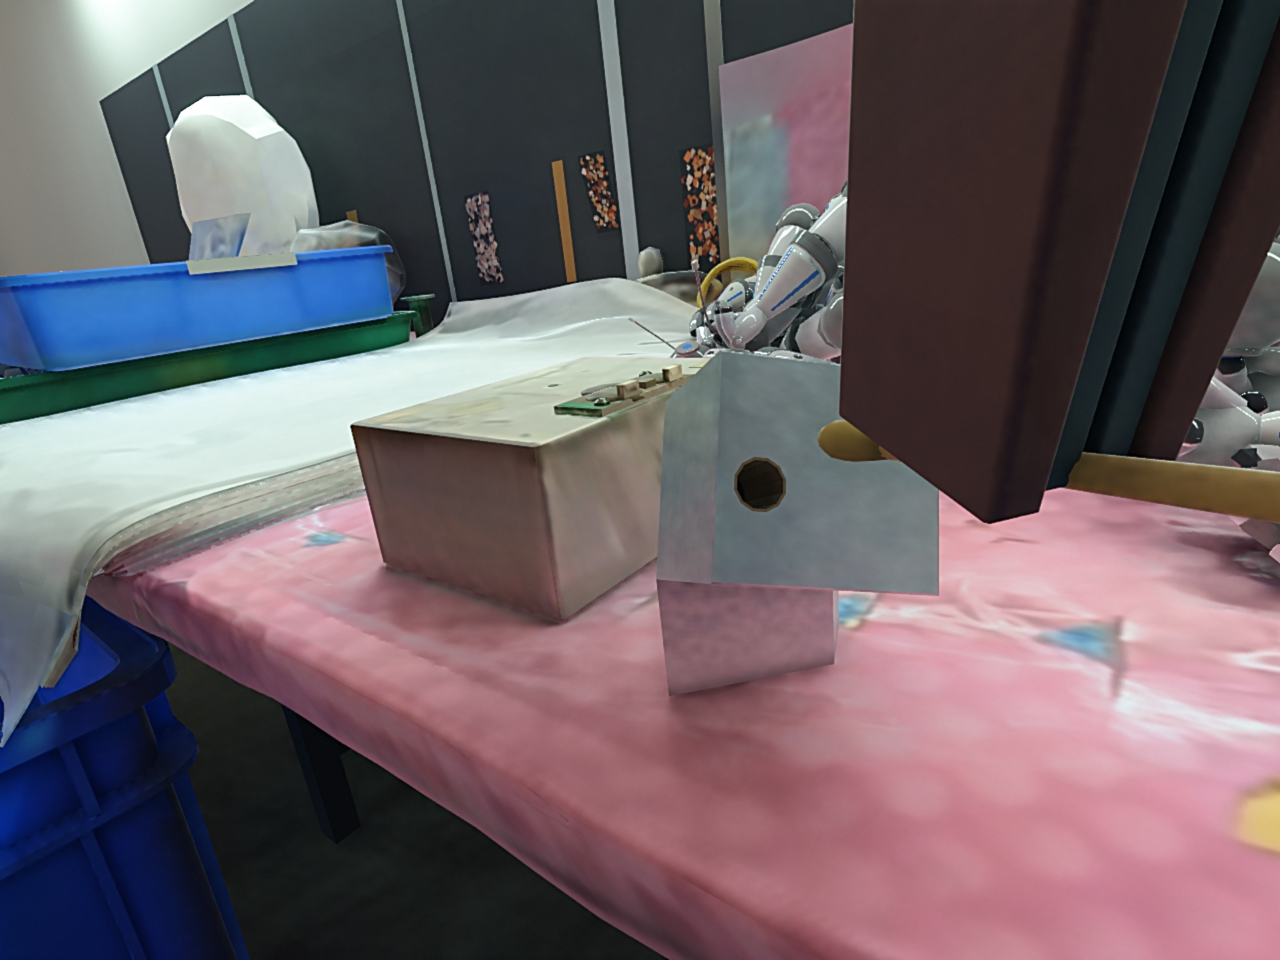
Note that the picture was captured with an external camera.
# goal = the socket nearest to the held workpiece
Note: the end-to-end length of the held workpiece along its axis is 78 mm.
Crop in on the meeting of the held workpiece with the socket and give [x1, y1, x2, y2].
[610, 280, 940, 610]
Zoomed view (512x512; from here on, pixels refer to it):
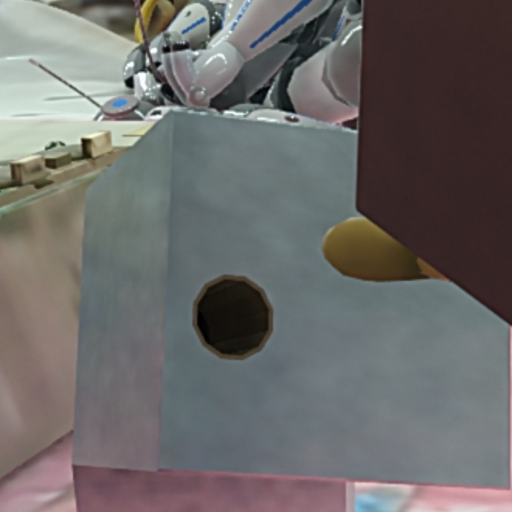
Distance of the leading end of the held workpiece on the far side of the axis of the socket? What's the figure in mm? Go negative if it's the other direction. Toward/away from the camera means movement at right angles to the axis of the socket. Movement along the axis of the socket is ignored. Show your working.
Leading end at [334, 244], socket at [233, 317]
Gap along the axis ≈ 33.8 mm
Pushed straight in, it lands at [192, 299]
Its miss has a component of 32.9 px nearer to the camera
Scale that way ≈ 8.57 px/mm
Offset = 32.9 / 8.57 = 3.8 mm
Answer: -3.8
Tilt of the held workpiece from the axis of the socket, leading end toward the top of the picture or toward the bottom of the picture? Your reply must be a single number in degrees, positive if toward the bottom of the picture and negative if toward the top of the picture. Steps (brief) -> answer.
Leading end at [334, 244]
10 mm back along its center line: [406, 254]
If it were straight, that would be at [400, 219]
The difference has a component of 34.9 px toward the bottom of the picture
At about 14.26 px/mm, that's 34.9 / 14.26 = 2.4 mm
Its back end leans asin(2.4 / 10) = 14° that way, so its leading end points toward the top of the picture
Answer: -14
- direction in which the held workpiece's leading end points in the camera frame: [-0.25, -0.12, 0.96]
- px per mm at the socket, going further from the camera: 8.5
